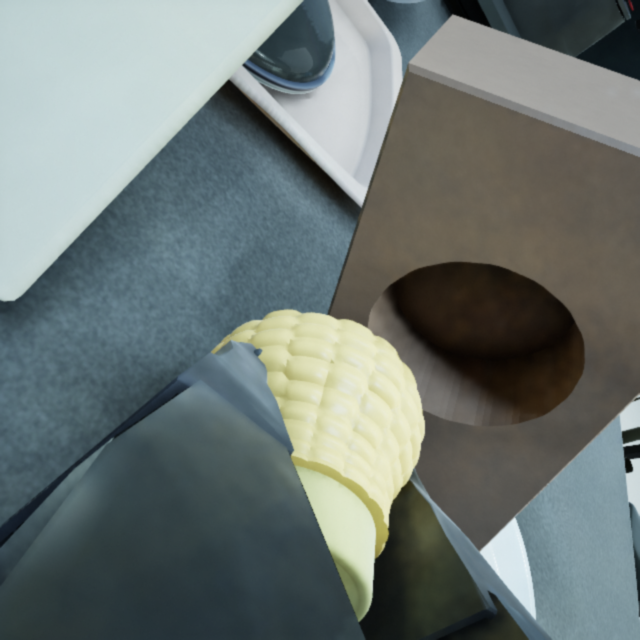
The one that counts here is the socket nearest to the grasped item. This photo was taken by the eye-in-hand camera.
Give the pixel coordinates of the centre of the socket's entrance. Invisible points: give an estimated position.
(468, 352)
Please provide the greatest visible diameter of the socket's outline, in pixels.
220
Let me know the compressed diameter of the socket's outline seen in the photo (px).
161
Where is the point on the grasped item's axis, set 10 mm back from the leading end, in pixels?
(302, 436)
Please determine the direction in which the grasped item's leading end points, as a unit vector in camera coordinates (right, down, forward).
[0.14, -0.56, 0.82]
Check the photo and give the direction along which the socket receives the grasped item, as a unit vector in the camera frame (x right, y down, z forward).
[0.35, -0.59, 0.72]
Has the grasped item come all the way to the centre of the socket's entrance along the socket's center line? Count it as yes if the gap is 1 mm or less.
No
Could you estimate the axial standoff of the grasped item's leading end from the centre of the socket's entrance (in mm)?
21.0
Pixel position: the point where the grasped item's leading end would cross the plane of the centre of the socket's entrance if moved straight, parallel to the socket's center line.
(347, 325)
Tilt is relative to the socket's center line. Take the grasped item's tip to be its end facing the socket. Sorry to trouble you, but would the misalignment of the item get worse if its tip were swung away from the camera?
Yes
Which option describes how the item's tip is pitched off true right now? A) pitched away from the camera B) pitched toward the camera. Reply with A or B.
A
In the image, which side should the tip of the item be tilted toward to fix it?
Right
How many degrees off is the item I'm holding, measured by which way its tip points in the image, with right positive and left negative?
-11.6°
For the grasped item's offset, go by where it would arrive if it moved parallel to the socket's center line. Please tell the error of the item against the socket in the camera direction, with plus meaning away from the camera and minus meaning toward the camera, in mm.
+4.8 mm
